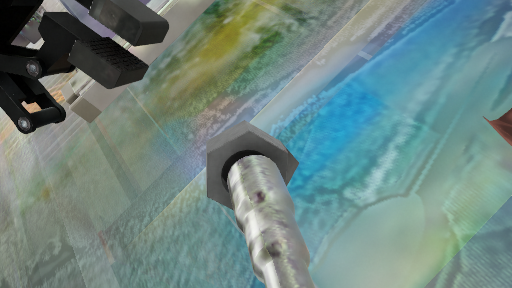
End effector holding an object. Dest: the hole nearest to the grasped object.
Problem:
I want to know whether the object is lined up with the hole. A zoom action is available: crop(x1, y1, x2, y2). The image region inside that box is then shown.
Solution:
crop(160, 78, 370, 288)
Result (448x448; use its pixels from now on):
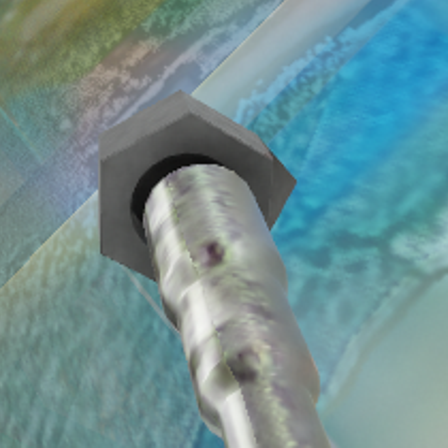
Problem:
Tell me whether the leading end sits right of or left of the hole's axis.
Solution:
Right
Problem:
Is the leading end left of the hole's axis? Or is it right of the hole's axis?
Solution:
Right
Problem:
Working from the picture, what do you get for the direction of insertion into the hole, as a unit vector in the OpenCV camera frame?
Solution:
[-0.14, -0.29, 0.95]
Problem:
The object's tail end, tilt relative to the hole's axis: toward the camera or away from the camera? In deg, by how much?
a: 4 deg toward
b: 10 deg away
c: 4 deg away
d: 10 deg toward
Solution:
b
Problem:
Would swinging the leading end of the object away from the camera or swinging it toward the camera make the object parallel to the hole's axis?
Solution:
Away
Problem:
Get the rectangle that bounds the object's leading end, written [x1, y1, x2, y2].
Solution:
[143, 163, 253, 259]
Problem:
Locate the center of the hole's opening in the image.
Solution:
x=187, y=207
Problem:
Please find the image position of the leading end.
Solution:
x=198, y=212
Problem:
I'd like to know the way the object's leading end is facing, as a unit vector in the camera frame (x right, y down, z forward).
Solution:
[-0.17, -0.45, 0.88]
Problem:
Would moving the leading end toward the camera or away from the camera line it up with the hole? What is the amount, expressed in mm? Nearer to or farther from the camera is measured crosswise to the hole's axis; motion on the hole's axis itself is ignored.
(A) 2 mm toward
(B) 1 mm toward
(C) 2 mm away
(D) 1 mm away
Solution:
C
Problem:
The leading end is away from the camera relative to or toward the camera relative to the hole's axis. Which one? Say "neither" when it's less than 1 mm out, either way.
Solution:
Toward
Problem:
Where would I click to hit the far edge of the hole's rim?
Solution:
x=204, y=256
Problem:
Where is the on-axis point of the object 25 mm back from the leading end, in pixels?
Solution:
x=221, y=280
